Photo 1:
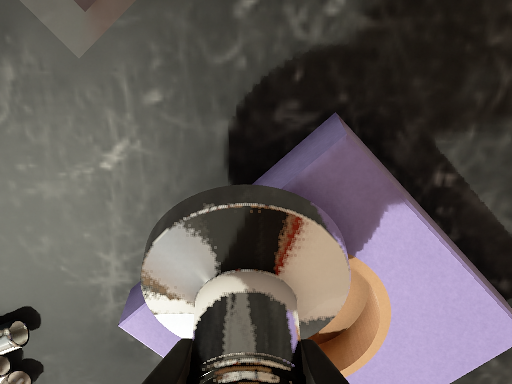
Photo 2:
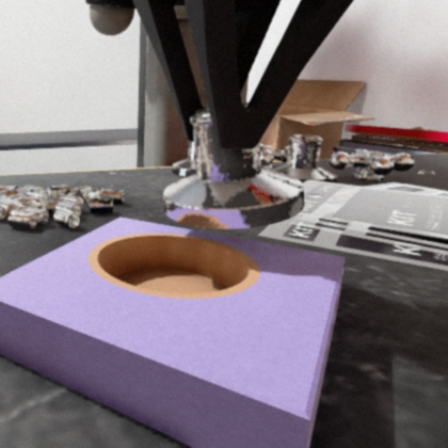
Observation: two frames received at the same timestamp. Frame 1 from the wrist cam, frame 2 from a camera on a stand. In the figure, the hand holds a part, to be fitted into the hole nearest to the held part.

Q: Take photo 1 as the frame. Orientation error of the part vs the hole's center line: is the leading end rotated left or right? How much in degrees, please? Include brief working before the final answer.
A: Leading end at (246, 267)
30 mm back along its center line: (245, 359)
If it were straight, that would be at (244, 345)
The difference has a component of 0.7 px left
At about 4.39 px/mm, that's 0.7 / 4.39 = 0.2 mm
Its back end leans asin(0.2 / 30) = 0° that way
Answer: 0°
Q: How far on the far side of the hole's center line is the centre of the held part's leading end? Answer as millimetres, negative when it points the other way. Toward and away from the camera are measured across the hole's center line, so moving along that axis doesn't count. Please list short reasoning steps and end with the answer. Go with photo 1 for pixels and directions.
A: Photo 1: leading end at (246, 267), hole at (296, 323)
Photo 2: leading end at (230, 204), hole at (169, 259)
Let g be the gap along the axis, d the offset away from photo 1's camera, and s the offset to the right in photo 1
s ≈ -14.4 mm
In photo 1 it looks -16.6 mm out along the axis: 0.67 g + 0.74 d + 0.05 s = -16.6
In photo 2 it looks 26.0 mm out along the axis: 0.93 g - 0.18 d - 0.33 s = 26.0
Solving: g = 15.9 mm, d = -35.9 mm
Answer: -35.9
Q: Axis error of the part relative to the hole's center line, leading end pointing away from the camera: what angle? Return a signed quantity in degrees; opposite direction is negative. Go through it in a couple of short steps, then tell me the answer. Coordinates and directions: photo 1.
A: If it were straight, the part would be seen about 36° from end-on
It's seen about 44° from end-on
Its back end leans 44 - 36 = 8° away from the camera, so its leading end points toward the camera
Answer: -8
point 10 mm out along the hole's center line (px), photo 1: (299, 344)
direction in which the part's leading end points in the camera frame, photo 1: [-0.02, -0.58, 0.82]
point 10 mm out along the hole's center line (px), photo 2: (170, 235)
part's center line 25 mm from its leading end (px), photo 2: (226, 149)
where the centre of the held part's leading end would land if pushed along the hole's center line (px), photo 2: (227, 238)
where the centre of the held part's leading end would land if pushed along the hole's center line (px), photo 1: (246, 236)
